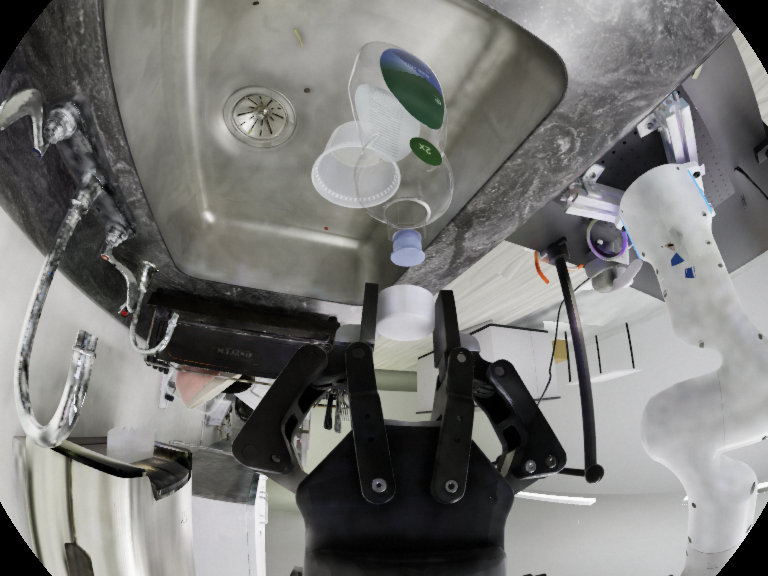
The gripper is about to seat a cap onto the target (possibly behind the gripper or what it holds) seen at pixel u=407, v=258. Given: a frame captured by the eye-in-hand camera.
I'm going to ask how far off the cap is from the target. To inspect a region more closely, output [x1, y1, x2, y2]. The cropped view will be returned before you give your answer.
[340, 180, 480, 320]
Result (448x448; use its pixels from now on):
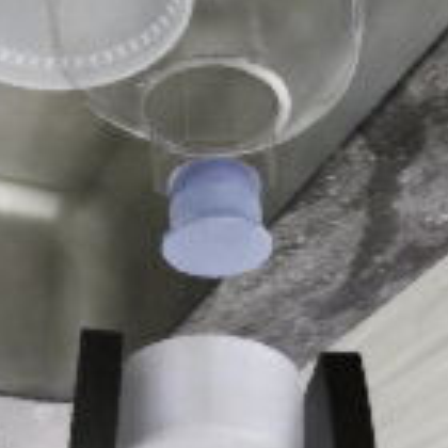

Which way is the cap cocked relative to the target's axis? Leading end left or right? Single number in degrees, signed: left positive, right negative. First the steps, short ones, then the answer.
Leading end at (208, 386)
10 mm back along its center line: (207, 437)
If it were straight, that would be at (209, 441)
The difference has a component of 1.9 px left
At about 5.99 px/mm, that's 1.9 / 5.99 = 0.3 mm
Its rear end leans asin(0.3 / 10) = 2° that way, so its leading end points right
Final answer: -2

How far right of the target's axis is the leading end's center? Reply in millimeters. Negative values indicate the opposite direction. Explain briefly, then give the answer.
Leading end at (208, 386), target at (216, 250)
Gap along the axis ≈ 27.3 mm
Pushed straight on, it lands at (205, 249)
Its miss has a component of 10.8 px left
Scale that way ≈ 5.42 px/mm
Offset = 10.8 / 5.42 = 2.0 mm
Final answer: -2.0

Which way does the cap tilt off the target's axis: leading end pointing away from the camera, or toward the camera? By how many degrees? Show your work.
If it were straight, the cap would be seen about 67° from end-on
It's seen about 59° from end-on
Its rear end leans 67 - 59 = 8° toward the camera, so its leading end points away from the camera
Final answer: Away, 8°

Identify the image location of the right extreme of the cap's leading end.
(301, 386)

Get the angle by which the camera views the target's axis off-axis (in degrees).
59°
